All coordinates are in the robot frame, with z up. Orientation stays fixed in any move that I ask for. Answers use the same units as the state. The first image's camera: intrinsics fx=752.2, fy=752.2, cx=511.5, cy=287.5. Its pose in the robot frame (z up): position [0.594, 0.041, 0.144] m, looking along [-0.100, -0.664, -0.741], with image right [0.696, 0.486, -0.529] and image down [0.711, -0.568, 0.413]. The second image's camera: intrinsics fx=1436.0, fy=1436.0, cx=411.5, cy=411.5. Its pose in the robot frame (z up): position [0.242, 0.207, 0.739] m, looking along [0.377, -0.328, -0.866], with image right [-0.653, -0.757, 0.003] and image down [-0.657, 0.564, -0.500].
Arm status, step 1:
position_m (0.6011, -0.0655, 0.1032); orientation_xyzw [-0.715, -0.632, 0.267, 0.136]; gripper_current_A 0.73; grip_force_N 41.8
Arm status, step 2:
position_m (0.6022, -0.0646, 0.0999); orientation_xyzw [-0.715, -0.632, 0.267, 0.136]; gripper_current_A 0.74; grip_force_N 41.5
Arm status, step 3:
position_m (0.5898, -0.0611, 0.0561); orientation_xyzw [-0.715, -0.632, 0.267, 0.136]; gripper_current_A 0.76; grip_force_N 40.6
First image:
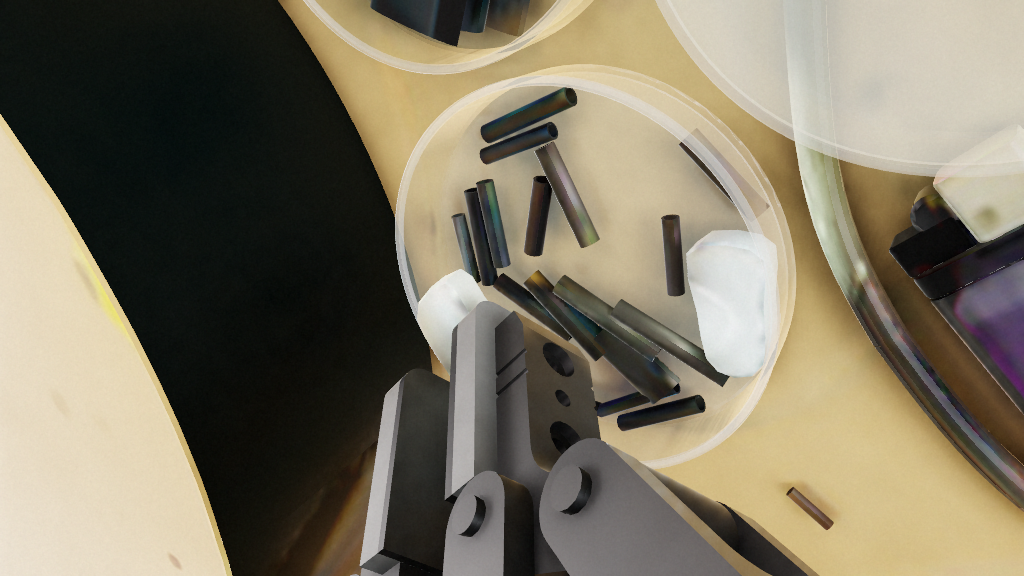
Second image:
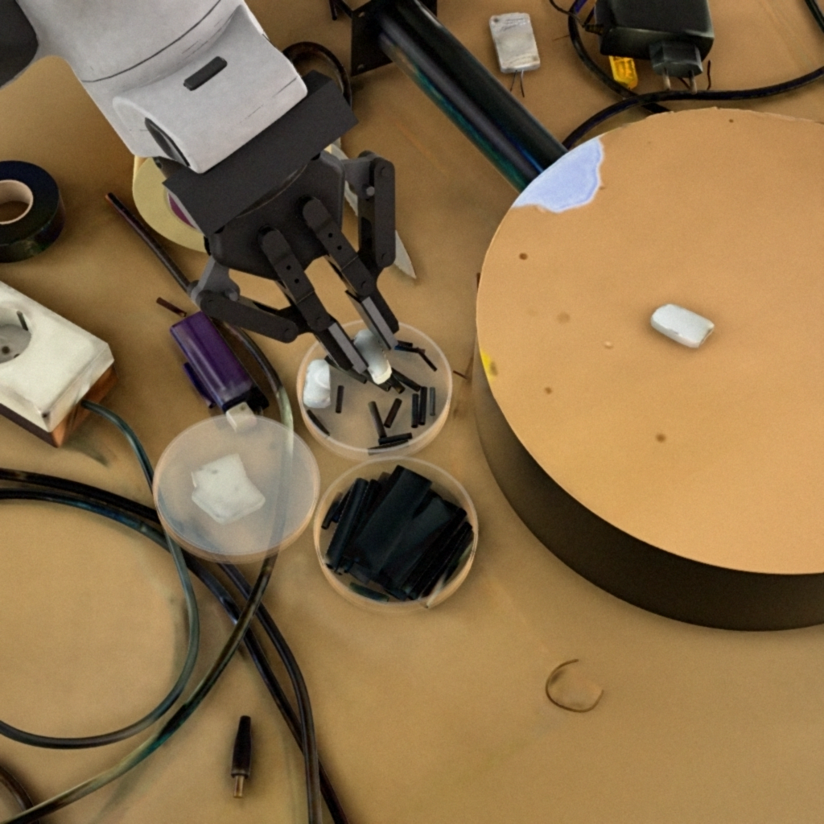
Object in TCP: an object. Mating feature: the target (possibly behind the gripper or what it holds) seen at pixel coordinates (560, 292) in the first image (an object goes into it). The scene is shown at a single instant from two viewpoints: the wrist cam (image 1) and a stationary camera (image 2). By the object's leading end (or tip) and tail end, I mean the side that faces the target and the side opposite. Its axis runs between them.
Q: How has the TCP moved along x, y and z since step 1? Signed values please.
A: (-0.0113, 0.0044, -0.0471)
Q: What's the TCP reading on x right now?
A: 0.5898 m
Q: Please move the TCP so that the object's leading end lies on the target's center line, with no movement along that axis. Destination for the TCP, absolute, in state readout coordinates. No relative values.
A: (0.5897, -0.0606, 0.0561)
